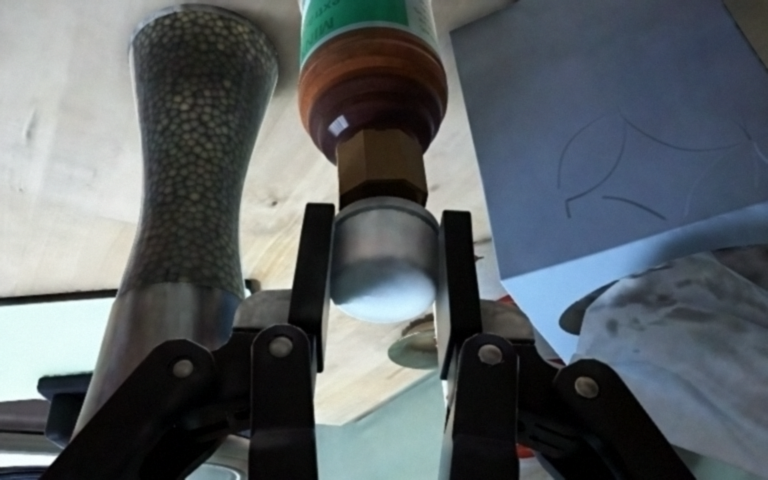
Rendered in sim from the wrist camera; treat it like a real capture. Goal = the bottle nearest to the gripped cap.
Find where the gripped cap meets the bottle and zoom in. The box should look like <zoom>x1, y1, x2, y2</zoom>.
<zoom>290, 170, 510, 390</zoom>
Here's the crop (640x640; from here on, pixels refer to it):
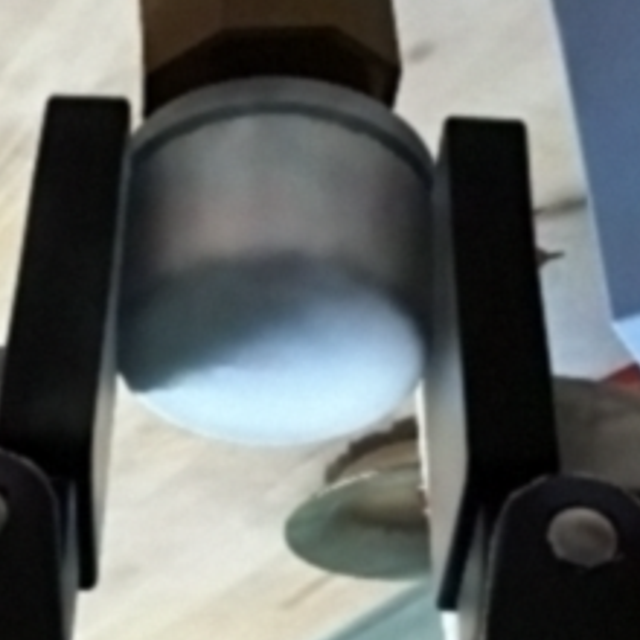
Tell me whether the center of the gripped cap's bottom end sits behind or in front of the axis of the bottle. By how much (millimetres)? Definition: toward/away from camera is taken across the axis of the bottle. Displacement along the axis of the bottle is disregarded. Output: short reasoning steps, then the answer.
Leading end at (275, 191), bottle at (270, 103)
Gap along the axis ≈ 5.1 mm
Pushed straight on, it lands at (271, 145)
Its miss has a component of 41.0 px away from the viewer
Scale that way ≈ 6.1 px/mm
Offset = 41.0 / 6.1 = 6.7 mm
So: 6.7 mm behind
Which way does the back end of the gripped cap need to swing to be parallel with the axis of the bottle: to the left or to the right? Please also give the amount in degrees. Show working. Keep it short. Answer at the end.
Leading end at (275, 191)
10 mm back along its center line: (274, 275)
If it were straight, that would be at (284, 285)
The difference has a component of 9.6 px to the left
At about 11.26 px/mm, that's 9.6 / 11.26 = 0.9 mm
Its back end leans asin(0.9 / 10) = 5° that way, so its leading end points to the right
So: 5° right
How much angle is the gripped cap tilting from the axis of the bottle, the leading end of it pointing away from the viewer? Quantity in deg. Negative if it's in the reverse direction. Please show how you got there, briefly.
Leading end at (275, 191)
10 mm back along its center line: (274, 275)
If it were straight, that would be at (284, 285)
The difference has a component of 9.7 px toward the viewer
At about 5.52 px/mm, that's 9.7 / 5.52 = 1.8 mm
Its back end leans asin(1.8 / 10) = 10° that way, so its leading end points away from the viewer
So: +10
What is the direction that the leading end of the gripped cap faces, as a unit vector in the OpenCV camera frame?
[0.02, -0.75, 0.66]
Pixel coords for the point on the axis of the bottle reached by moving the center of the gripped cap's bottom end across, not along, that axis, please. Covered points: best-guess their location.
(275, 150)
